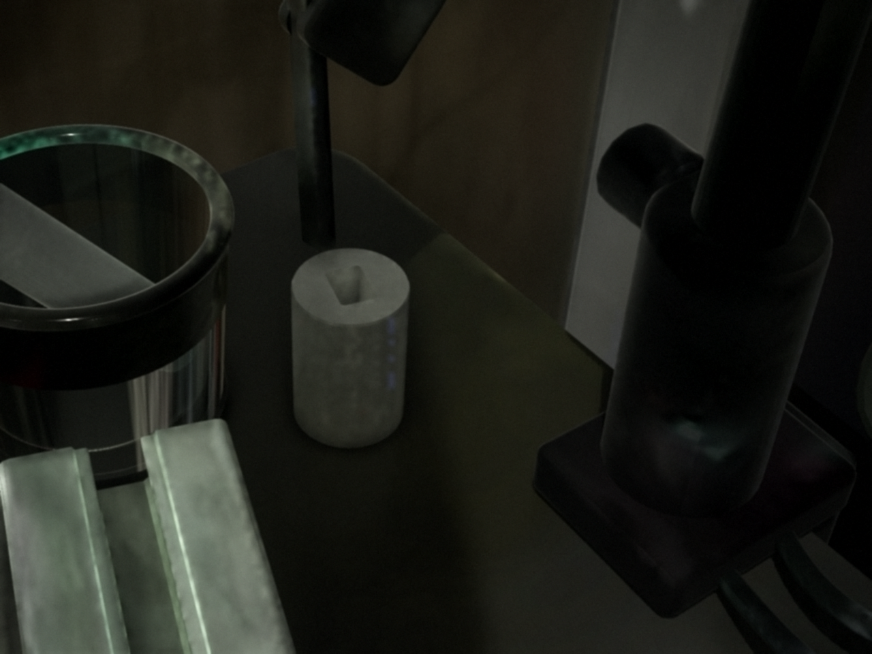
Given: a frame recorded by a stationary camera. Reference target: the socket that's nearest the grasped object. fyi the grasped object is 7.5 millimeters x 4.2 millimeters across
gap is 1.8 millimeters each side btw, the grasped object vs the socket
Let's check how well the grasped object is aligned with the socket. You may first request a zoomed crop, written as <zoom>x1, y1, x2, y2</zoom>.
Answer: <zoom>170, 70, 480, 380</zoom>
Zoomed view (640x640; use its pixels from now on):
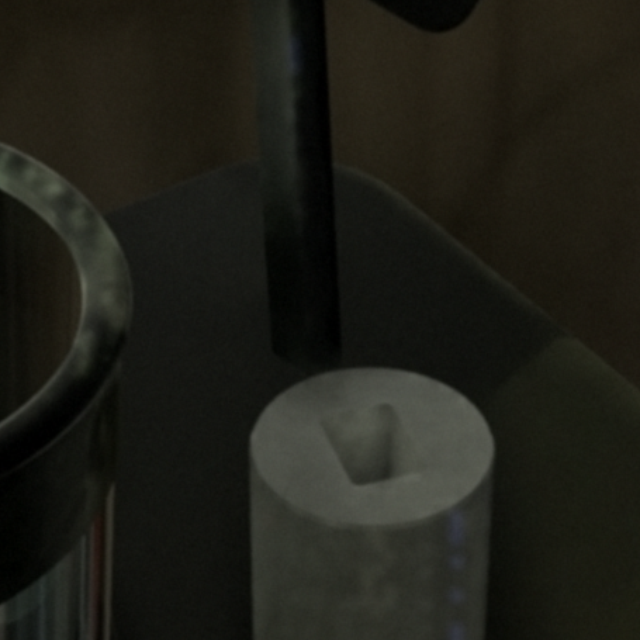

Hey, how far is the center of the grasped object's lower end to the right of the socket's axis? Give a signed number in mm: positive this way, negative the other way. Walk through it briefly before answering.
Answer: Leading end at [307, 361], socket at [372, 443]
Gap along the axis ≈ 7.2 mm
Pushed straight in, it lands at [307, 417]
Its miss has a component of 65.1 px to the left
Scale that way ≈ 9.9 px/mm
Offset = 65.1 / 9.9 = 6.6 mm
Final answer: -6.6

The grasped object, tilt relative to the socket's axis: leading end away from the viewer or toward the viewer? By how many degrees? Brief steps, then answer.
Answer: If it were straight, the grasped object would be seen about 51° from end-on
It's seen about 64° from end-on
Its back end leans 64 - 51 = 13° away from the viewer, so its leading end points toward the viewer
Final answer: Toward, 13°

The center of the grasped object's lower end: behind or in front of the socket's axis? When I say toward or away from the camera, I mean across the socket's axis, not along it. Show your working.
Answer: Leading end at [307, 361], socket at [372, 443]
Gap along the axis ≈ 7.2 mm
Pushed straight in, it lands at [307, 417]
Its miss has a component of 26.3 px away from the viewer
Scale that way ≈ 6.42 px/mm
Offset = 26.3 / 6.42 = 4.1 mm
Final answer: Behind

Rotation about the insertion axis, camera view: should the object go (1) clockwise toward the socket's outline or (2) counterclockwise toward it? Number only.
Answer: 1

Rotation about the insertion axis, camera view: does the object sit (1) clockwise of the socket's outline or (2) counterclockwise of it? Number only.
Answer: 2

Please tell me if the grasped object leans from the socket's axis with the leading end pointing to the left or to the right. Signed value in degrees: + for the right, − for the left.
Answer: +3

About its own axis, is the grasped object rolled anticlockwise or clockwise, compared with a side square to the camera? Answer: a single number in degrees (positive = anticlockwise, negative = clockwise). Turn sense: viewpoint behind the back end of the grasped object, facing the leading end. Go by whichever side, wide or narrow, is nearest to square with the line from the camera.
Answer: +30

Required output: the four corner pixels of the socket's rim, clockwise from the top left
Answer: [317, 418], [390, 402], [428, 470], [353, 487]

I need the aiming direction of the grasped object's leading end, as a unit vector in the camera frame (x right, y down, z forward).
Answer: [0.01, 0.87, 0.48]

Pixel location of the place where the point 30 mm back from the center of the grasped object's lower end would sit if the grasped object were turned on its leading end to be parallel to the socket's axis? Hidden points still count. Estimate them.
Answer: [306, 112]
